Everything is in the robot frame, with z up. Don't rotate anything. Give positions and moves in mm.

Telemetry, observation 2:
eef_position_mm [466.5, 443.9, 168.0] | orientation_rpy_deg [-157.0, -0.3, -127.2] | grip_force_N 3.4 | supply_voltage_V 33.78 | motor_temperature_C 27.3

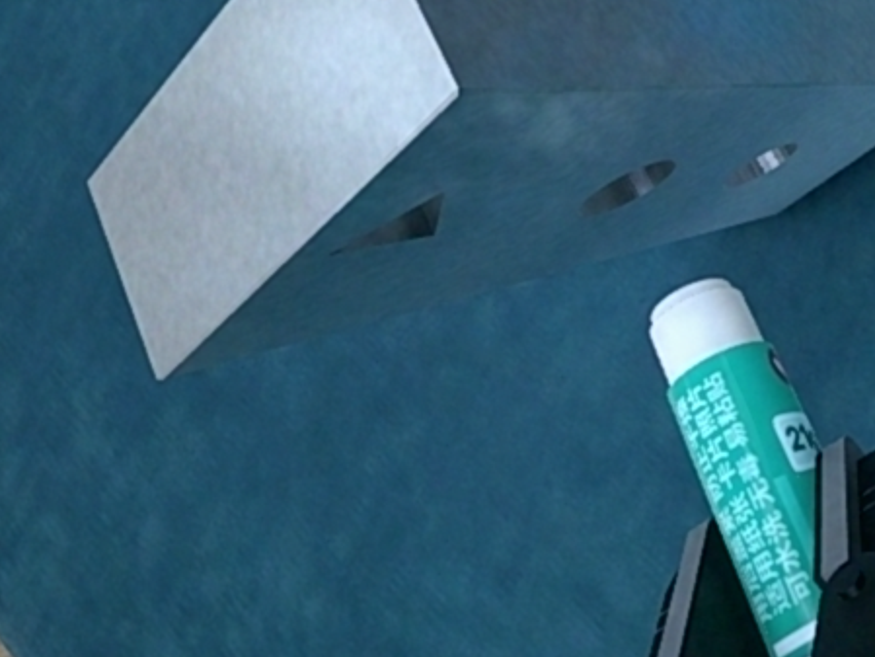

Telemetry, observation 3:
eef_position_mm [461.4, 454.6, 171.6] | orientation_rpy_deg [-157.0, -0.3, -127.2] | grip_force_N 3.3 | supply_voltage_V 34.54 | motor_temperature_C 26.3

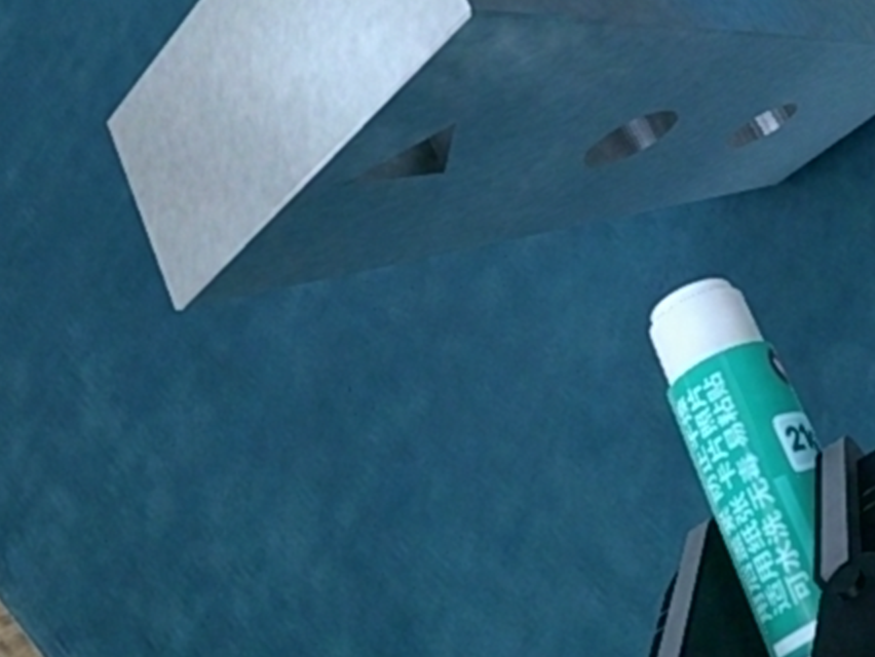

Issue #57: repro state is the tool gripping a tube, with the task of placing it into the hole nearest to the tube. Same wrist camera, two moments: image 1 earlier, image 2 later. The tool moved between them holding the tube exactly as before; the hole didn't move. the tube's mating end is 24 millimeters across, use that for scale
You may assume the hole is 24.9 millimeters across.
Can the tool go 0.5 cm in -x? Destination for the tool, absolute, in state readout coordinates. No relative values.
[456.4, 454.6, 171.6]
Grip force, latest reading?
3.3 N
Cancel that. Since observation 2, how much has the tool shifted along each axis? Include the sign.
[-5.1, 10.7, 3.6]
